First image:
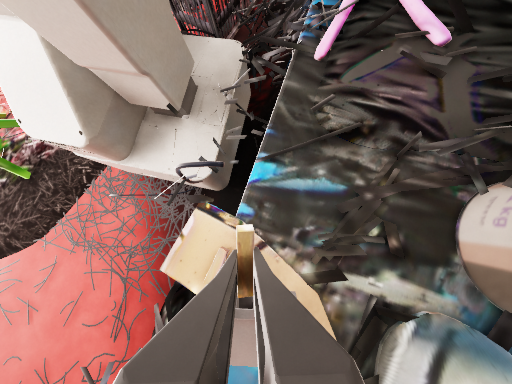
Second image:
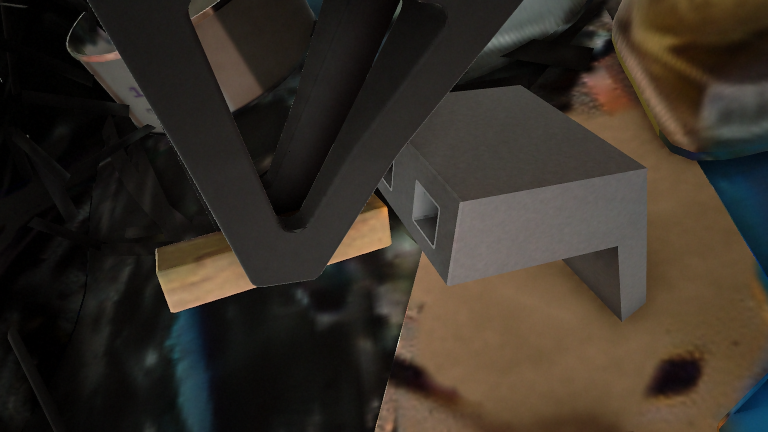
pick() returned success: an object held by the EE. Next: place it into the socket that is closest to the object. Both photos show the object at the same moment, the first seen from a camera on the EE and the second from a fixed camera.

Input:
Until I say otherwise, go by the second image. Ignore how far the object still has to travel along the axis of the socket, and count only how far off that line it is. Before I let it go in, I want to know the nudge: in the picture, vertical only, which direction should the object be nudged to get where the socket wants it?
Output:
Down
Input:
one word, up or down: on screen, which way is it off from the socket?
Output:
up
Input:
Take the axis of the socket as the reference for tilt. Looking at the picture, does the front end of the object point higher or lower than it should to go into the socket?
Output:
higher
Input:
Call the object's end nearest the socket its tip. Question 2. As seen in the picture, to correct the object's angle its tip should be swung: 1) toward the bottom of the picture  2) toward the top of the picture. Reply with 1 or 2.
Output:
1
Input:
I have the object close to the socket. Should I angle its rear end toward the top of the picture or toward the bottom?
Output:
Top
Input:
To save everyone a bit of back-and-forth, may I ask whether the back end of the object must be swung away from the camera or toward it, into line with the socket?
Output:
Toward
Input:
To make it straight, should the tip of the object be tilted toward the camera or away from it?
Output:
The tip should be tilted 3° away from the camera.
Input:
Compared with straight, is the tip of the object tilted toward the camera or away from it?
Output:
The tip is tilted 3° toward the camera.
